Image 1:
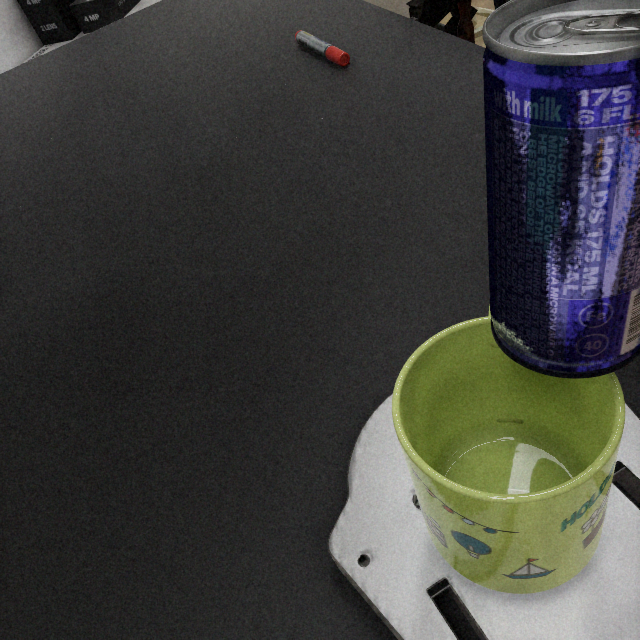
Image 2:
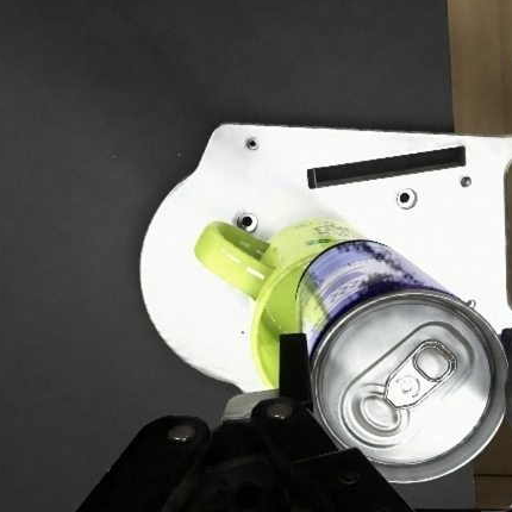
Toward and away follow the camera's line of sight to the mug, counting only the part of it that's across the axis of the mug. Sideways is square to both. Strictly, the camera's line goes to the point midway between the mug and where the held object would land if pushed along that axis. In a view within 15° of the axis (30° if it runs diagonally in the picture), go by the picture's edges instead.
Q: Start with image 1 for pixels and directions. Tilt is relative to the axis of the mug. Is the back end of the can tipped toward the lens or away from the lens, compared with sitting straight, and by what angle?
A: Away from the lens, 5°

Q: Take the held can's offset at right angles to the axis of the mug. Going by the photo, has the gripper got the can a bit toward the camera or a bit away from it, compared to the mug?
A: A bit away from the camera, 13.0 mm.

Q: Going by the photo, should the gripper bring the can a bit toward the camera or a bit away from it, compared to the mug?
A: A bit toward the camera, 13.0 mm.

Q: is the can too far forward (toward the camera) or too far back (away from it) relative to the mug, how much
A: too far back, 13.0 mm

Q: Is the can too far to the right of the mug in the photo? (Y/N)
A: Y

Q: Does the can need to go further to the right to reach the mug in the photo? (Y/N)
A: N

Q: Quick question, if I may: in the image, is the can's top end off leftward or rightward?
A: It is off 2° rightward.
